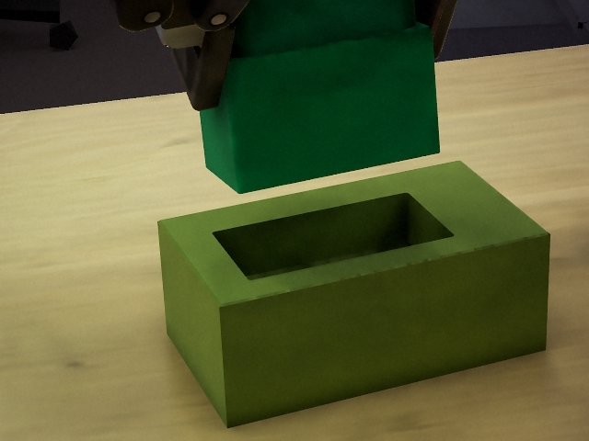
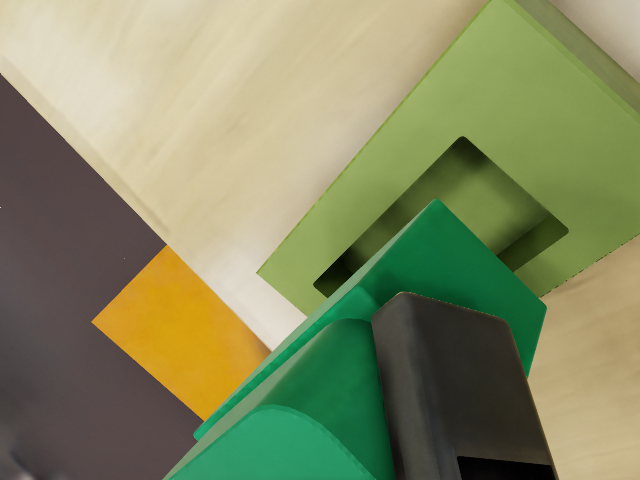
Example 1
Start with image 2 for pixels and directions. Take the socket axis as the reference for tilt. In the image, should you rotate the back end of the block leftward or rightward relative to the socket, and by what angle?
Rightward, 7°
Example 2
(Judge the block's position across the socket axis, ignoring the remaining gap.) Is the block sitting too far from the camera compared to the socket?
Yes
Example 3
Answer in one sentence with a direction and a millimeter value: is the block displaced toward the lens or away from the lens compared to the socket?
It is displaced 2.9 mm away from the lens.
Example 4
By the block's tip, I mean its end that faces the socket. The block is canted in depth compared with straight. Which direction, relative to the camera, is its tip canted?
Away from the camera
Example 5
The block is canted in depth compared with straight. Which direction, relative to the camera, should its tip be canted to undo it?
Toward the camera
